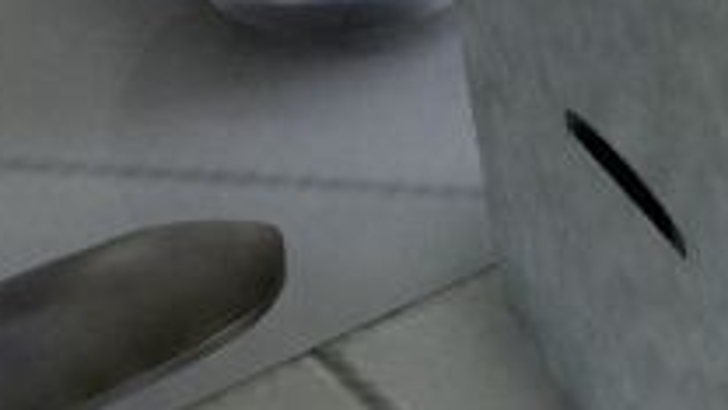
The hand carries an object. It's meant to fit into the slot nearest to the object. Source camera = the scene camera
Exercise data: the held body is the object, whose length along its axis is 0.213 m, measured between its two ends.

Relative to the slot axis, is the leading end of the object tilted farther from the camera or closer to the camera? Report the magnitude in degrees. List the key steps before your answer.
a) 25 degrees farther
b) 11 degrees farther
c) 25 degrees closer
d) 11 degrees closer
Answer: If it were straight, the object would be seen about 83° from end-on
It's seen about 72° from end-on
Its rear end leans 83 - 72 = 11° closer to the camera, so its leading end points farther from the camera
So: b
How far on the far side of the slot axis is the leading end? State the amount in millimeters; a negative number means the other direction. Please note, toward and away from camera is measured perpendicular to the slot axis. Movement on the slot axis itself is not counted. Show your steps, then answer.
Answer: Leading end at (276,233), slot at (621,172)
Gap along the axis ≈ 28.5 mm
Pushed straight in, it lands at (599,145)
Its miss has a component of 13.0 px farther from the camera
Scale that way ≈ 3.36 px/mm
Offset = 13.0 / 3.36 = 3.9 mm
So: 3.9
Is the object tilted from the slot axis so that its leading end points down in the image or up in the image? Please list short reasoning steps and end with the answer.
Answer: Leading end at (276,233)
10 mm back along its center line: (163,285)
If it were straight, that would be at (151,267)
The difference has a component of 20.1 px down in the image
At about 12.78 px/mm, that's 20.1 / 12.78 = 1.6 mm
Its rear end leans asin(1.6 / 10) = 9° that way, so its leading end points up in the image
So: up
